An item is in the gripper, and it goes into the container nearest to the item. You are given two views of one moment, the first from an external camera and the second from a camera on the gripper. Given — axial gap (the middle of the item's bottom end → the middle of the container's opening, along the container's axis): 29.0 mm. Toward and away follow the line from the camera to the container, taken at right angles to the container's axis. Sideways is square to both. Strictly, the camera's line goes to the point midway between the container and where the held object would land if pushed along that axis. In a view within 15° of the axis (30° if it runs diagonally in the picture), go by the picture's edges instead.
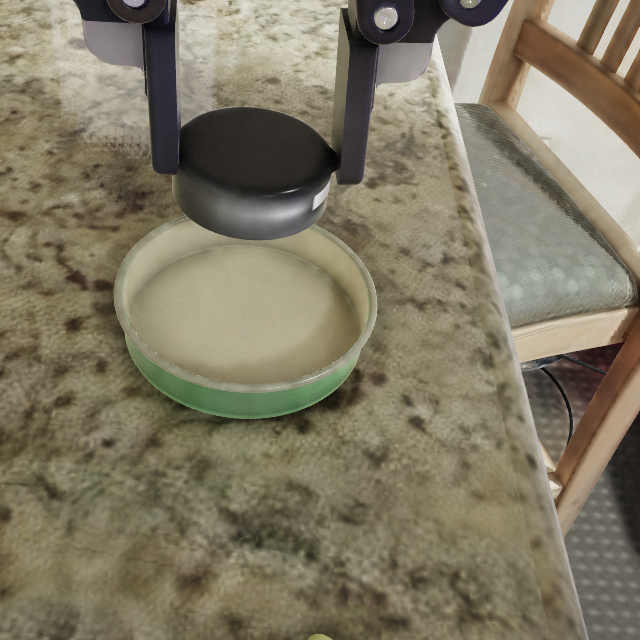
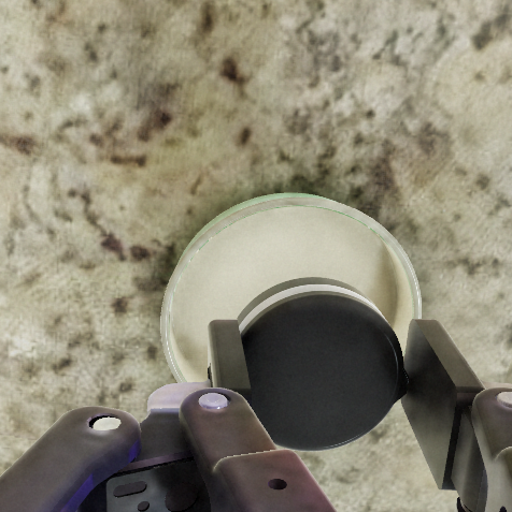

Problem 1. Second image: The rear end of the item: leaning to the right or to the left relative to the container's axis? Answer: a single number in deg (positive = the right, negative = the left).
1

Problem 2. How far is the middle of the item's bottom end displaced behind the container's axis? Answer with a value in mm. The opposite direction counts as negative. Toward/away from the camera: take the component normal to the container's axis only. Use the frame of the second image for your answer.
-5.4

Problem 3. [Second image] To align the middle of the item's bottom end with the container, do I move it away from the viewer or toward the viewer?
Away
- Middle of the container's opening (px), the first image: [248, 286]
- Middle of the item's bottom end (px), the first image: [250, 192]
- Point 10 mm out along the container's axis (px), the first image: [250, 260]
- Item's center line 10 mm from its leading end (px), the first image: [253, 159]
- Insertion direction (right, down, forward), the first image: [-0.12, 0.69, 0.71]
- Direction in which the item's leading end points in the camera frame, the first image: [-0.13, 0.70, 0.70]
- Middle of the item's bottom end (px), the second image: [306, 353]
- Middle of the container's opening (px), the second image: [291, 326]
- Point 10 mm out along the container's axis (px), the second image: [297, 341]
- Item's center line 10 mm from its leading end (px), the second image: [314, 371]
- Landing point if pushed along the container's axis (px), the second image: [288, 308]
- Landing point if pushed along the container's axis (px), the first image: [244, 273]

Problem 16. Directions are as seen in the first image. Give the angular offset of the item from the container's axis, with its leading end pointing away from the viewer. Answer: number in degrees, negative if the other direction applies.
0
